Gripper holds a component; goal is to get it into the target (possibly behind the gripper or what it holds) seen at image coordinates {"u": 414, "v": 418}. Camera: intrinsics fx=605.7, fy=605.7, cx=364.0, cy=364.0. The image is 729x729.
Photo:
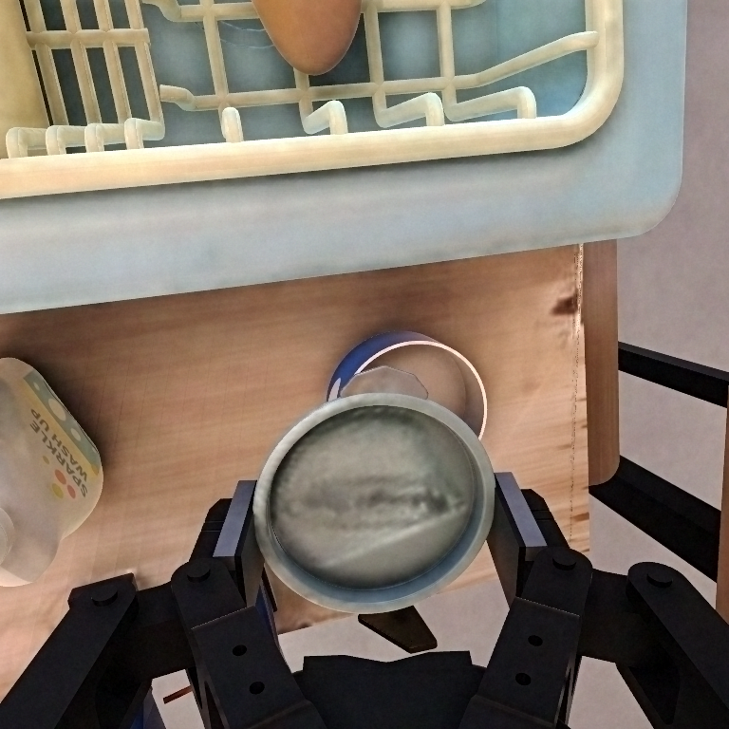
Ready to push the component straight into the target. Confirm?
Not yet. Tilt the component's tail end 7.0 degrees to the right and 3.2 degrees toward the top of the picture, pivoting on its leading end. Shift the component 33.8 mm to the right. Then push it straight in.
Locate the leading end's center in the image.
(373, 494)
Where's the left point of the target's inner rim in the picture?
(339, 424)
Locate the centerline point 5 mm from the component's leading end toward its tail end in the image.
(375, 503)
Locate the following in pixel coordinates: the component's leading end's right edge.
(471, 489)
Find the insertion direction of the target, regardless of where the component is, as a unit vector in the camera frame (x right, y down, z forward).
[-0.24, -0.22, 0.95]
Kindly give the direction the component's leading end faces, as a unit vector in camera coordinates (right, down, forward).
[-0.12, -0.28, 0.95]
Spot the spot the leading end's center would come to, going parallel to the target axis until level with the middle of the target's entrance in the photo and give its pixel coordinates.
(329, 424)
